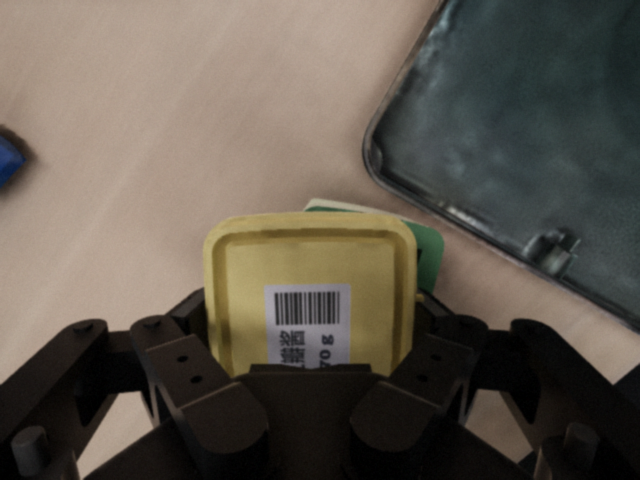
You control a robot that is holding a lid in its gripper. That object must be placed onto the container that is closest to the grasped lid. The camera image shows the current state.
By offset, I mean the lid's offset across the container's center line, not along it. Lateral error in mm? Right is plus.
-17.7 mm
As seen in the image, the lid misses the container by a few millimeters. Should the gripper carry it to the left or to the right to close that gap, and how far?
To the right, 17.7 mm
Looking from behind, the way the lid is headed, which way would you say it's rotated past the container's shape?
Counterclockwise.
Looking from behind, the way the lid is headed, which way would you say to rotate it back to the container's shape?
Clockwise.
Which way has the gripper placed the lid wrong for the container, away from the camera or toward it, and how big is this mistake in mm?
Toward the camera, 7.7 mm.
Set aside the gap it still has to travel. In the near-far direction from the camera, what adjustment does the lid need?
Move it farther from the camera.
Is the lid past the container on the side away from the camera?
No
